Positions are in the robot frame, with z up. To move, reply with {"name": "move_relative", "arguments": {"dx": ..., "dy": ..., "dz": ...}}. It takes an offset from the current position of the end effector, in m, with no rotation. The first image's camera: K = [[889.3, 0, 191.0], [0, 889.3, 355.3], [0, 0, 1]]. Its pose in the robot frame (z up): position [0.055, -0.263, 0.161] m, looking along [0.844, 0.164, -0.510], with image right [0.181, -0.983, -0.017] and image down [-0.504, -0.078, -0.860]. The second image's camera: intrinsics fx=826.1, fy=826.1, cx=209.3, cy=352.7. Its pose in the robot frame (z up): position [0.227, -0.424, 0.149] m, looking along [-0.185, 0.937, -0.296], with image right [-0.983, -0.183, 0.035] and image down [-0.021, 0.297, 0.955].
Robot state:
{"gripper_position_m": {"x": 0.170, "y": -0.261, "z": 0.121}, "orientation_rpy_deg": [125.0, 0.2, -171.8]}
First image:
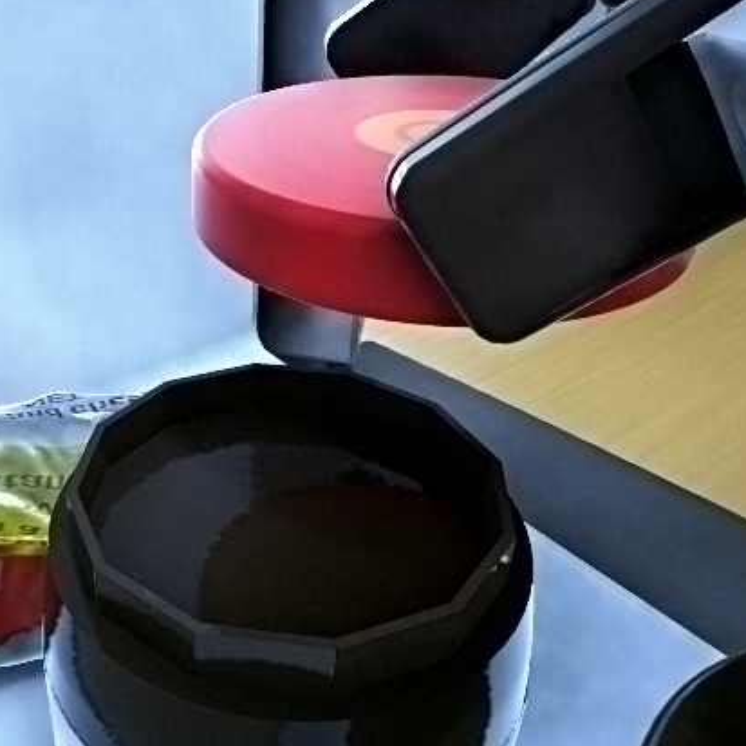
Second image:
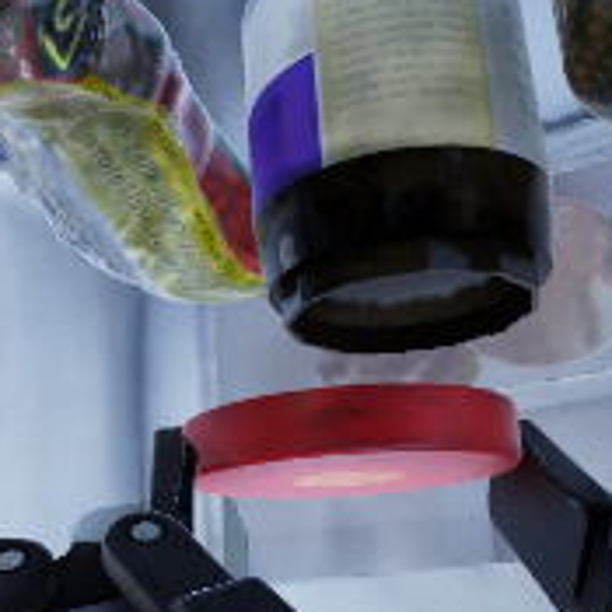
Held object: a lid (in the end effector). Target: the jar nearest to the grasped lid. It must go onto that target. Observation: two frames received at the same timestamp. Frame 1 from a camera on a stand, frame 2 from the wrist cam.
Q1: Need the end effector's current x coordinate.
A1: 0.170 m
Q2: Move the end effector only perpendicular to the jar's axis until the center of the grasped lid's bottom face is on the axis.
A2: {"name": "move_relative", "arguments": {"dx": -0.024, "dy": 0.016, "dz": 0.000}}
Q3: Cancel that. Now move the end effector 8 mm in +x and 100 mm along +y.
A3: {"name": "move_relative", "arguments": {"dx": 0.008, "dy": 0.100, "dz": 0.000}}
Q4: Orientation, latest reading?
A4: [125.0, 0.2, -171.8]
